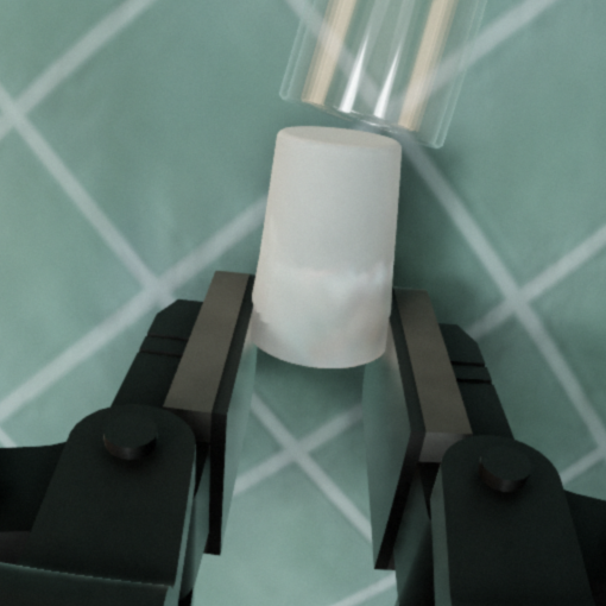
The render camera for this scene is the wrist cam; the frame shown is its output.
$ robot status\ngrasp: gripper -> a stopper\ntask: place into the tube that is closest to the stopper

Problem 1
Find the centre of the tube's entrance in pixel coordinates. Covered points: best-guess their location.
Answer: (360, 120)
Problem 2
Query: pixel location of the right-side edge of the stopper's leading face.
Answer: (402, 142)
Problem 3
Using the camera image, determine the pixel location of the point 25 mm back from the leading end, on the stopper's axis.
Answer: (319, 316)
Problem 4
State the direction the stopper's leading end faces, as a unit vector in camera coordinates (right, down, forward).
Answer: [0.07, -0.94, -0.32]
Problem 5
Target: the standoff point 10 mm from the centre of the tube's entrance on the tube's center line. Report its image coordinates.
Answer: (335, 201)
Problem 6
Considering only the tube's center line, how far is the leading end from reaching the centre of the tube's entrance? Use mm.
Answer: 3 mm
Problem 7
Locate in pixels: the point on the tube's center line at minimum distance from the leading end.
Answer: (353, 143)
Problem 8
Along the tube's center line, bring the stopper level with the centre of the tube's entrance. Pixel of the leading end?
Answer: (346, 113)
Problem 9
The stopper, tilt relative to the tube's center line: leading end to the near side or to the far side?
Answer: Near side
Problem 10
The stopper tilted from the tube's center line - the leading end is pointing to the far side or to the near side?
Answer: Near side
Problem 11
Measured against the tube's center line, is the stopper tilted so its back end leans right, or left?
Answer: Right
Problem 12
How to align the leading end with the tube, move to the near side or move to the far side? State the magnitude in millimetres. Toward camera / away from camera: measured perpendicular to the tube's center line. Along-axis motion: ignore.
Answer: Unclear from this view: somewhere between 12 mm to the near side and 1 mm to the far side. I'd look again from closer, or from another side.
